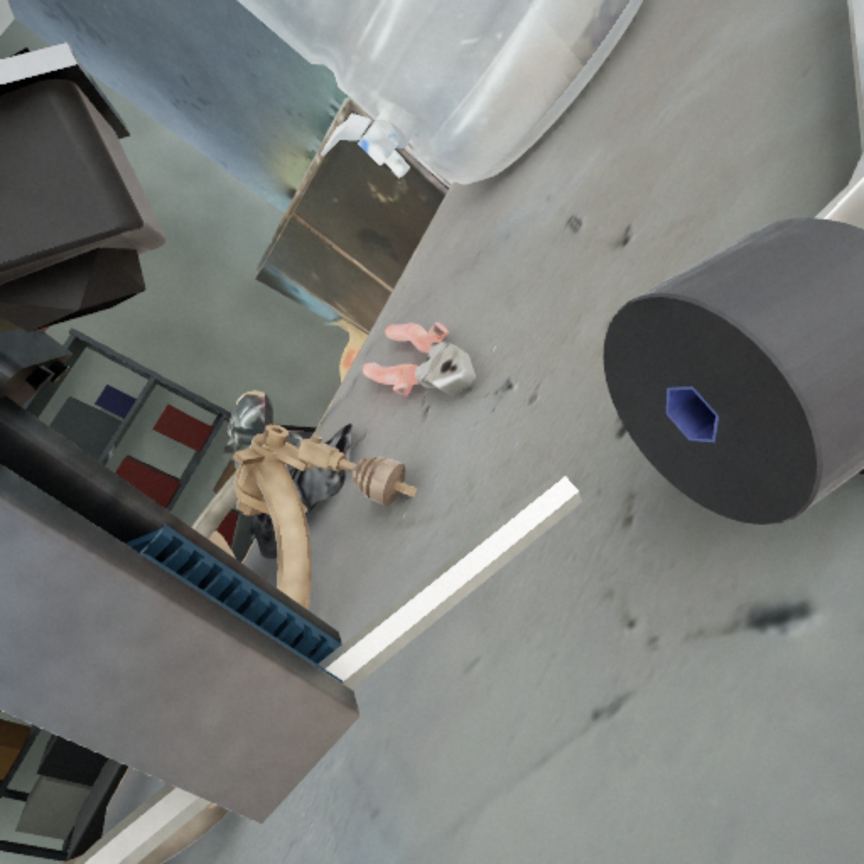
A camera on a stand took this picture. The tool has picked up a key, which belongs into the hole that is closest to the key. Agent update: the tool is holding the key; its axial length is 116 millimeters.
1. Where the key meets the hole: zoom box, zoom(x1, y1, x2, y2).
zoom(430, 280, 800, 650)
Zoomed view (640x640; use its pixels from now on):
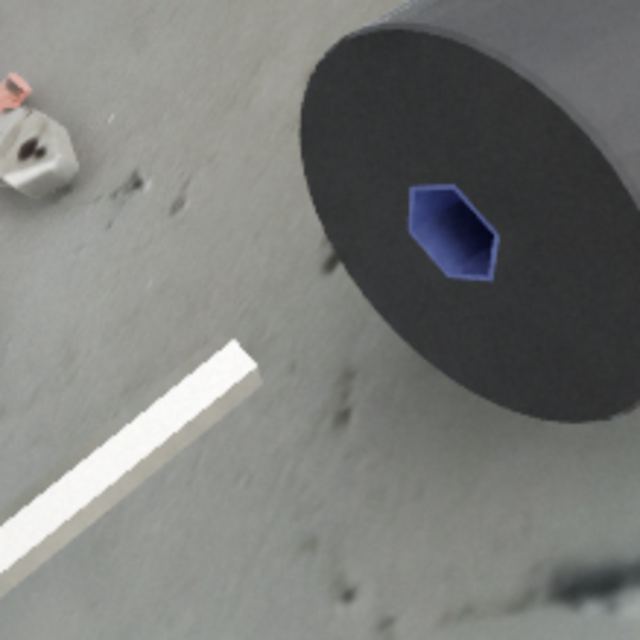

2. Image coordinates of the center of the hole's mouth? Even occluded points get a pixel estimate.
[450, 232]

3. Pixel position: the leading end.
[241, 358]

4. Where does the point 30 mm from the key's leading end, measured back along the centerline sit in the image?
[30, 531]

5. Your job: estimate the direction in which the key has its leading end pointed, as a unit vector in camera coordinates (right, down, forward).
[0.78, -0.61, 0.12]

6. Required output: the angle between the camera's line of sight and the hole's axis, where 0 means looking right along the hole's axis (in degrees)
56 degrees

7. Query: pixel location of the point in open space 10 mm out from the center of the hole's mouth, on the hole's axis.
[381, 277]

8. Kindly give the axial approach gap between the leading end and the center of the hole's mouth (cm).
2.65 cm

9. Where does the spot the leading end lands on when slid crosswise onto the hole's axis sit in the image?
[260, 354]

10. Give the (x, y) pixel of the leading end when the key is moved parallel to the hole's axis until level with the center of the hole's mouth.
[422, 242]

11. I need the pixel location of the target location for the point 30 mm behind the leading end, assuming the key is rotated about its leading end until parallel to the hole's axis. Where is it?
[13, 504]

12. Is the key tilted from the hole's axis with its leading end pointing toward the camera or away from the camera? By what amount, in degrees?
toward, 6 degrees

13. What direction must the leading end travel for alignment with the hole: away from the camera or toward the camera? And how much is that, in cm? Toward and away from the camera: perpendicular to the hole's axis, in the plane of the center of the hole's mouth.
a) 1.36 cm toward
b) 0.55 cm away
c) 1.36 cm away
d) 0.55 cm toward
d

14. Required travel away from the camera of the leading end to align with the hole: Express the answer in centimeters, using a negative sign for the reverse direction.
-0.55

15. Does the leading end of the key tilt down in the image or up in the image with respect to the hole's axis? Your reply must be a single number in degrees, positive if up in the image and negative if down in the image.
7

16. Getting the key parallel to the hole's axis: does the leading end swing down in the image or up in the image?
down
